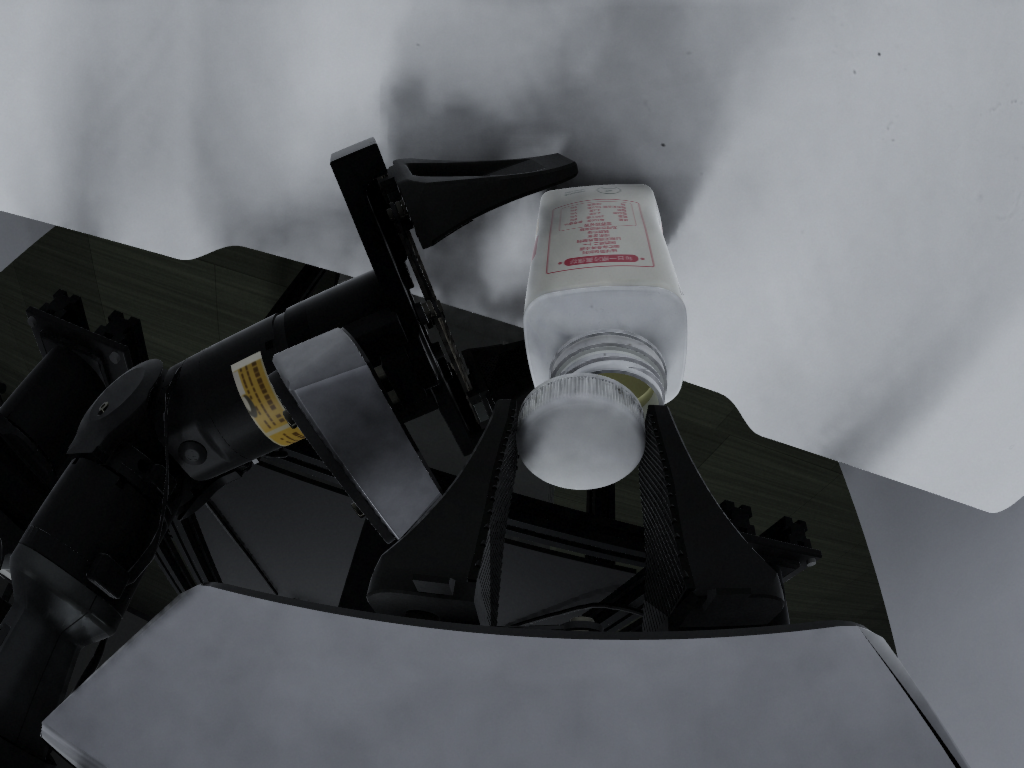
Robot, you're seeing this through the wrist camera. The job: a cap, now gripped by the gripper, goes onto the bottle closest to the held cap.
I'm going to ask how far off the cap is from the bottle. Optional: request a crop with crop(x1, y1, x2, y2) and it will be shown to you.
crop(440, 250, 730, 540)
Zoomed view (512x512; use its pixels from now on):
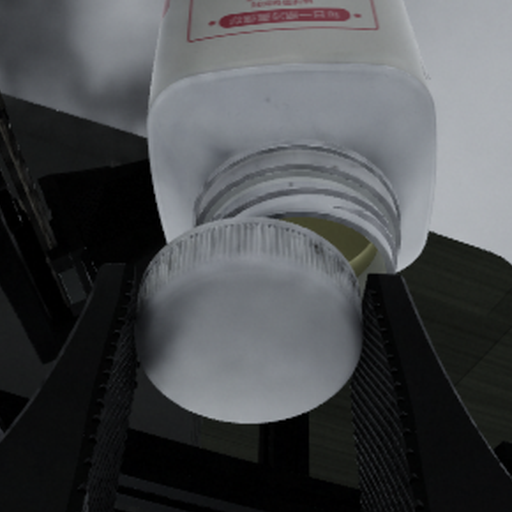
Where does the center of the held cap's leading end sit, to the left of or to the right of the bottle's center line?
left
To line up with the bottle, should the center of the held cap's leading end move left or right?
right
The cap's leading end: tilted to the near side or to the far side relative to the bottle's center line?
far side
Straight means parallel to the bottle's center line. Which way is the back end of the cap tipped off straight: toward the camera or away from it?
The back end is tipped toward the camera.
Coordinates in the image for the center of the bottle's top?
[298, 284]
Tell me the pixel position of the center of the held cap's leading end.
[249, 306]
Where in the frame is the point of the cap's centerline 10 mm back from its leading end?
[249, 345]
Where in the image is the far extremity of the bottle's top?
[296, 347]
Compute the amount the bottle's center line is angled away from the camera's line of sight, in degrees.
46°
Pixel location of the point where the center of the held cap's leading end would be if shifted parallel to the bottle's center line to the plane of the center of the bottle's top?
[249, 284]
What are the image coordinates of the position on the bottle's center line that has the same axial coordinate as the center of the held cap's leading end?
[299, 306]
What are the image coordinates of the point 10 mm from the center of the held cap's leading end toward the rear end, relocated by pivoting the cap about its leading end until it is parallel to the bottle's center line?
[248, 349]
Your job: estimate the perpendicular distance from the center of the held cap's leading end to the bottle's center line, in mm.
9 mm
